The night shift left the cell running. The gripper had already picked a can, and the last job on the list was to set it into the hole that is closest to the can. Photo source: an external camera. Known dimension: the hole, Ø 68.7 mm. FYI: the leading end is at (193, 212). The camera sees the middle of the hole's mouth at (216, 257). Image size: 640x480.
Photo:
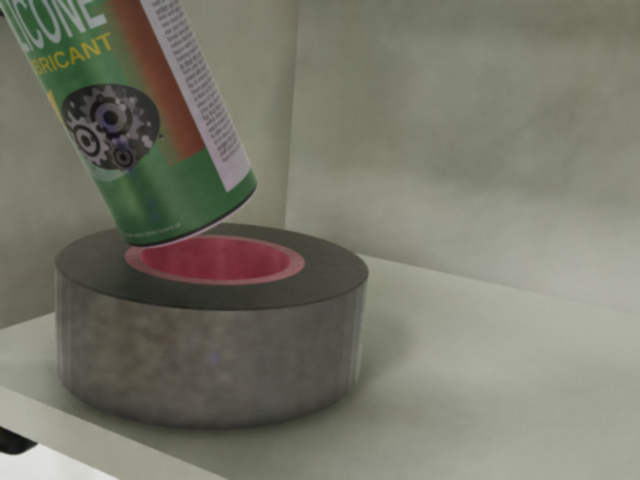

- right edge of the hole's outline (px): (290, 259)
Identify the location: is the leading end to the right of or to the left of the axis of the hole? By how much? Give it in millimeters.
left, 11.3 mm
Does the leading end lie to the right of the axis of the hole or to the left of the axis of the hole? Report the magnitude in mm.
left, 11.3 mm
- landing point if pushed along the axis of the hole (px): (191, 255)
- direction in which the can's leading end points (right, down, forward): [0.35, 0.85, 0.40]
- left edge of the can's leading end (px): (127, 238)
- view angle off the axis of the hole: 74 degrees
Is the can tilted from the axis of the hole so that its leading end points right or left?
right
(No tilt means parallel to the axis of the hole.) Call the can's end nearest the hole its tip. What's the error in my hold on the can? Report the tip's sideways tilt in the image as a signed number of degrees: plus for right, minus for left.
26°
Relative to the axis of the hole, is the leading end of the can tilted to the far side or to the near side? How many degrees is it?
far side, 8 degrees
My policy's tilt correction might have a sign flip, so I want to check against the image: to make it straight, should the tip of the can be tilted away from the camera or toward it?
The tip should be tilted toward the camera.
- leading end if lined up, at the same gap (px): (218, 214)
